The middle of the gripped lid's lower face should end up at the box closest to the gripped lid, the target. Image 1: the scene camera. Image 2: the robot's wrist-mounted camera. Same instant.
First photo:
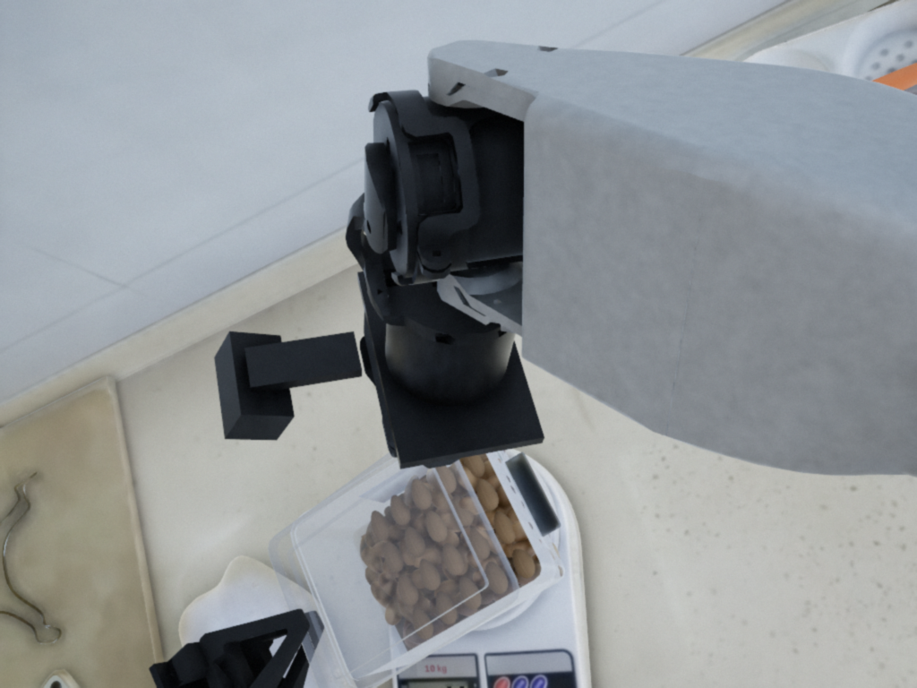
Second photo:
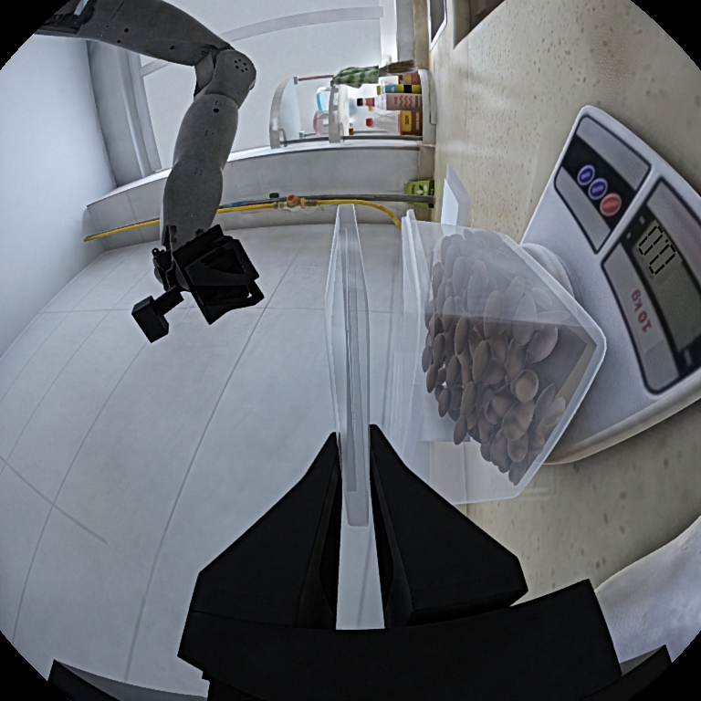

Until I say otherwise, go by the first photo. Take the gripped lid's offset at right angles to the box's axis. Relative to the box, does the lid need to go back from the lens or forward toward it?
Forward toward the lens, 5.7 mm.

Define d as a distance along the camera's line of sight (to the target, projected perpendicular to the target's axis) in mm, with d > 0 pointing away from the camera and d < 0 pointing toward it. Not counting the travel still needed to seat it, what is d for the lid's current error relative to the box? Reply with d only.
5.7

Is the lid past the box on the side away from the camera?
Yes

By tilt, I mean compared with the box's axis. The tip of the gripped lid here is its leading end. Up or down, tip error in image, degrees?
Up 4°

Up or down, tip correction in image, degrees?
Down 4°

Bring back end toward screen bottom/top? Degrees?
Toward screen top, 4°

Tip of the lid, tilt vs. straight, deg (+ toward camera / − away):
8°

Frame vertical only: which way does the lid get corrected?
Toward the top

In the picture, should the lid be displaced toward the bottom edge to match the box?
No

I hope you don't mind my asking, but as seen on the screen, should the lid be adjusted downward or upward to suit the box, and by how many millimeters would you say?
Upward, 12.7 mm
